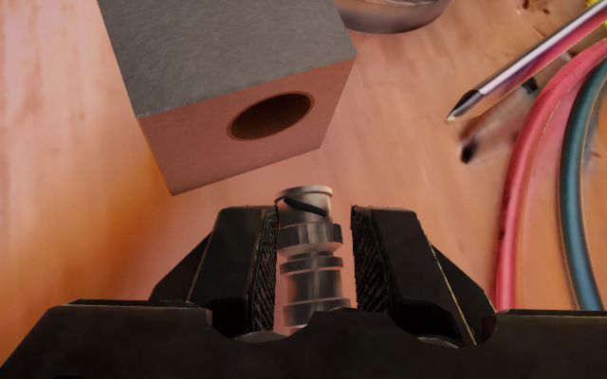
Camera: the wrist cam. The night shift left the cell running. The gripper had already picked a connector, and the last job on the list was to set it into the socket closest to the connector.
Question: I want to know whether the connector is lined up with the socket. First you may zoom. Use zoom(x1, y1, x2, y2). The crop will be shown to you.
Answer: zoom(170, 60, 480, 370)
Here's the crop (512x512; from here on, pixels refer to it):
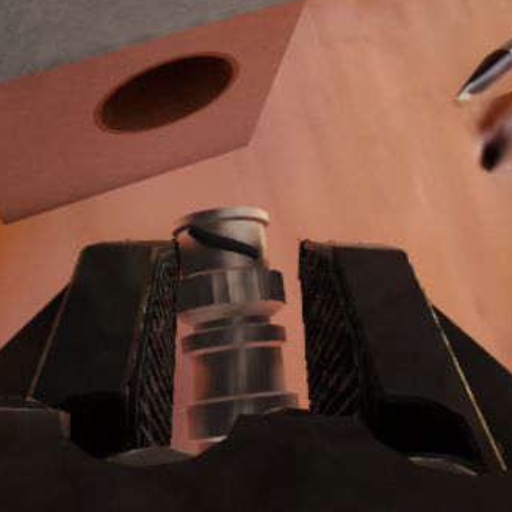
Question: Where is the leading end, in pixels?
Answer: (219, 221)
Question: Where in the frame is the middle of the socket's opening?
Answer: (167, 95)
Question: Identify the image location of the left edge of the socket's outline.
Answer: (101, 122)
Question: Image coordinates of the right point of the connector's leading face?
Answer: (267, 214)
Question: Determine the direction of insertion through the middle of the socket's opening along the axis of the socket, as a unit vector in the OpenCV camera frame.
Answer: [-0.37, -0.90, 0.24]
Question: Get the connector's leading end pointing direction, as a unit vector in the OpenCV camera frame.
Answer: [-0.11, -0.96, 0.26]
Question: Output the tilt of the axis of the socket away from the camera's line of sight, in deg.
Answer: 67
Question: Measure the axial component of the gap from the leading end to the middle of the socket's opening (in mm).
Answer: 20
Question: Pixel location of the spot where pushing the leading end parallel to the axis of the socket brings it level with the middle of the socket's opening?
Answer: (167, 93)
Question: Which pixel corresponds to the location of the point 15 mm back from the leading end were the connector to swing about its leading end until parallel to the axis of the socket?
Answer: (262, 324)
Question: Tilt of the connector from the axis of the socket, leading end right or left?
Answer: Right
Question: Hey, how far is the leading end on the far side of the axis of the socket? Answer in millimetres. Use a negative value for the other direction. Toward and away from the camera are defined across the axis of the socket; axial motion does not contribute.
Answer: -1
